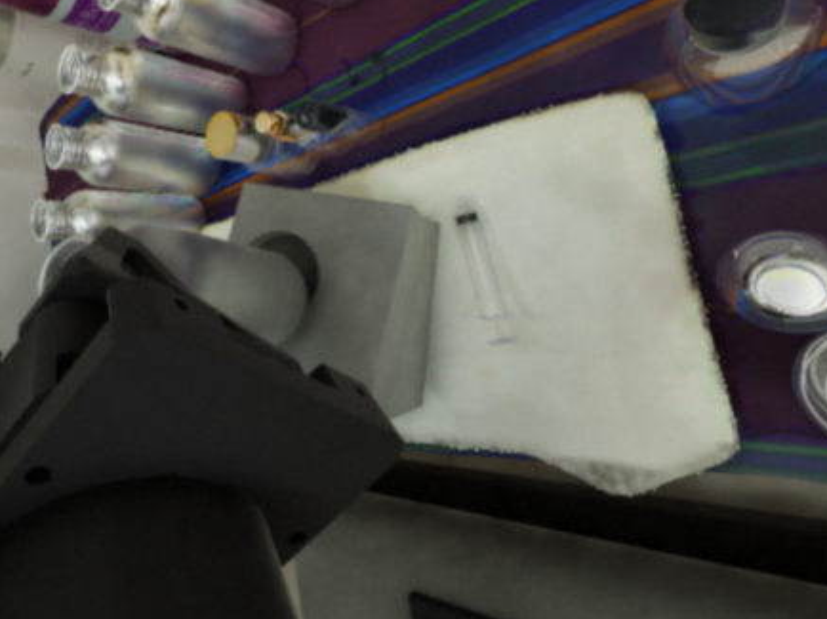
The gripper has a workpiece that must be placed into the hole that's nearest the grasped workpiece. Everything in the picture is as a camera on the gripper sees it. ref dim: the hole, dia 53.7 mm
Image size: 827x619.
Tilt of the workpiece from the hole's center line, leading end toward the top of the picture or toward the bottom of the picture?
up
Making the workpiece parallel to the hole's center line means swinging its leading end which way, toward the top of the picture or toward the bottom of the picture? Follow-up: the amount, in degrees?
down, 5.0 deg
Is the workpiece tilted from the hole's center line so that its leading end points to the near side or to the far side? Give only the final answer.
far side
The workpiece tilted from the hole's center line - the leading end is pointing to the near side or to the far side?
far side
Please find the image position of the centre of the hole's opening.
(274, 275)
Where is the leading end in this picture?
(265, 297)
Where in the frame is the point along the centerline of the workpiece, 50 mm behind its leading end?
(223, 296)
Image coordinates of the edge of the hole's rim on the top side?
(287, 231)
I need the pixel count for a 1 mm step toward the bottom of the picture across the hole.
1.7
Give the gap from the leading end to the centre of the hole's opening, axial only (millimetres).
4 mm
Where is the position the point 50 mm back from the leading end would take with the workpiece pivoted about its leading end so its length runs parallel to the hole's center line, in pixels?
(220, 285)
